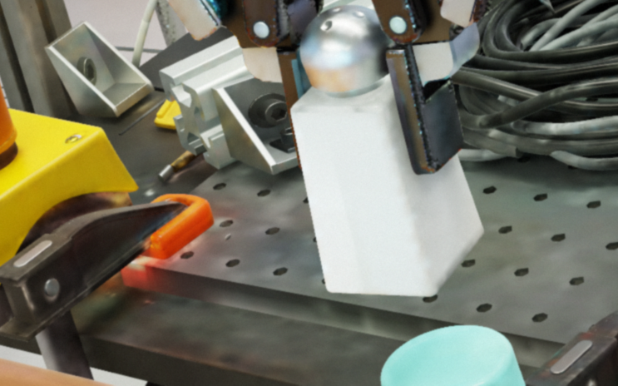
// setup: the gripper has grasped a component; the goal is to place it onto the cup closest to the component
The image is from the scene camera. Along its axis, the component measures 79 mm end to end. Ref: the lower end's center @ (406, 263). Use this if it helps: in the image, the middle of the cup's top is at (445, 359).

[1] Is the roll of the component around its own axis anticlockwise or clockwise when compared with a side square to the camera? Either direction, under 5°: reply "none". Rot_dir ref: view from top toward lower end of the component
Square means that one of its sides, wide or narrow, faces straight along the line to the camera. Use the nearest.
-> clockwise
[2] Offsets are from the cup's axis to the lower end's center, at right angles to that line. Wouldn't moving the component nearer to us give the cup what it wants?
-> Yes
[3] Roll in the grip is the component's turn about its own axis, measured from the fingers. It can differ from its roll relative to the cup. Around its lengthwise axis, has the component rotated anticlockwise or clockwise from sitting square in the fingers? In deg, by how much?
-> clockwise, 2°
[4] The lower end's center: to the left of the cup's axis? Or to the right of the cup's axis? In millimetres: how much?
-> left, 3.2 mm
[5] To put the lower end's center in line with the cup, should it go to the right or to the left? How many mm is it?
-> right, 3.2 mm
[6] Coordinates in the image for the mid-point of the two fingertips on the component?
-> (383, 161)
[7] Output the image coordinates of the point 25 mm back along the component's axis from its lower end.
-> (385, 186)
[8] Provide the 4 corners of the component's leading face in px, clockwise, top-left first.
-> (380, 230), (486, 233), (434, 298), (325, 294)
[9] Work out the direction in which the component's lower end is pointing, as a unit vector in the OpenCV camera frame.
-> [0.25, 0.87, 0.43]
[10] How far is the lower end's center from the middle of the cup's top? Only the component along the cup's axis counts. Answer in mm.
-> 26.8 mm
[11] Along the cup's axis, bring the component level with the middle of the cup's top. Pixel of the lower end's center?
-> (428, 342)
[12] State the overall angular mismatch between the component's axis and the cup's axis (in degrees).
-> 1°
